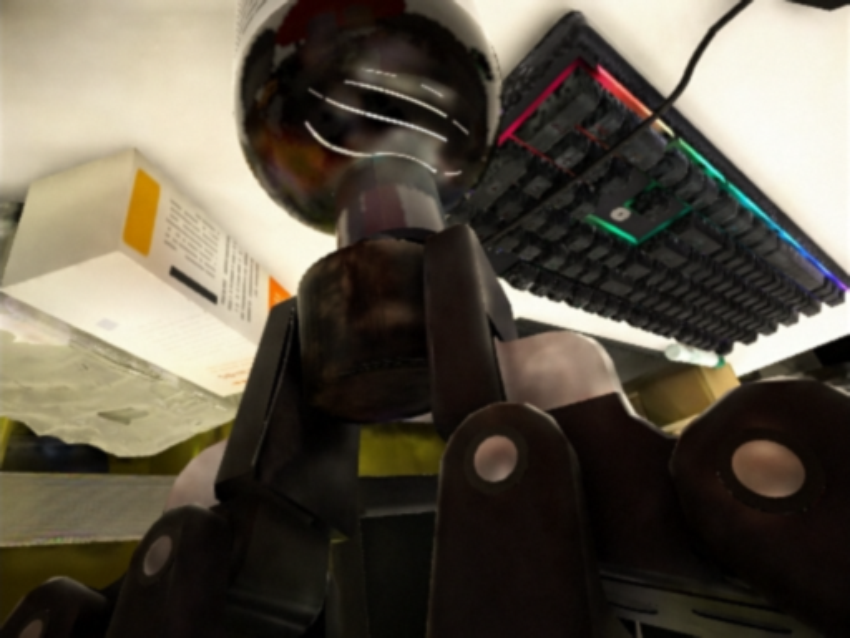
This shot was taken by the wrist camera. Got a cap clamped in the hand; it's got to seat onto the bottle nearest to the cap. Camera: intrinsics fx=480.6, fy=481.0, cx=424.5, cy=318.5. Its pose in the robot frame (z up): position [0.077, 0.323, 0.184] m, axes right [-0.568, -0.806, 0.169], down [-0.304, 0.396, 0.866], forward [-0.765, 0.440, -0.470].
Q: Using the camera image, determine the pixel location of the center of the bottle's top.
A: (398, 266)

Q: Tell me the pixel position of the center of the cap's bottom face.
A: (376, 288)

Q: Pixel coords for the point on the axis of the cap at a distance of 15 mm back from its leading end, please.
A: (387, 366)

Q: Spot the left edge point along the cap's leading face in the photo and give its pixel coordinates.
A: (298, 300)

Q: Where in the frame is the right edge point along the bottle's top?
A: (457, 257)

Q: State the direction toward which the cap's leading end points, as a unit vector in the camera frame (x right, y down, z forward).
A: [-0.17, -0.86, 0.48]

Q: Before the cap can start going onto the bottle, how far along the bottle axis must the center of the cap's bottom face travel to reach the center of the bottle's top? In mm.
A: 5.9 mm

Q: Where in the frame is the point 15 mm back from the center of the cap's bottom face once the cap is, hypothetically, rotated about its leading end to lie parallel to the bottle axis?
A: (387, 367)

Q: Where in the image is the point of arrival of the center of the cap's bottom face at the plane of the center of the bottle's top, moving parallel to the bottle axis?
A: (372, 261)

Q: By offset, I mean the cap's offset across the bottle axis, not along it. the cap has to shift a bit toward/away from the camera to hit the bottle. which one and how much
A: away, 2.9 mm

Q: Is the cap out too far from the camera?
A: No

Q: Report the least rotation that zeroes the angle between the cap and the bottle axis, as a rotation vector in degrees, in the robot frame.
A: [-1, -1, 0]

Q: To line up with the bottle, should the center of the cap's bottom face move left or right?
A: right

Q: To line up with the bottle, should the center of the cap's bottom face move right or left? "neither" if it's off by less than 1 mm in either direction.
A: right

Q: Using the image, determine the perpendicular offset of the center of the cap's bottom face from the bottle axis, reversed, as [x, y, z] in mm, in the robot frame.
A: [-4.9, -2.1, 0.0]

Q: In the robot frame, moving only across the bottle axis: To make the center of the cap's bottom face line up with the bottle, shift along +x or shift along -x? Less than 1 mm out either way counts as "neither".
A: -x

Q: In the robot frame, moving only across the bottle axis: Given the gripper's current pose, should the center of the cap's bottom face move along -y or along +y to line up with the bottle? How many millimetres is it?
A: 2.1 mm -y

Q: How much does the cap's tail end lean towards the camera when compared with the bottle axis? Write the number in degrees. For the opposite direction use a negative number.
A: 1
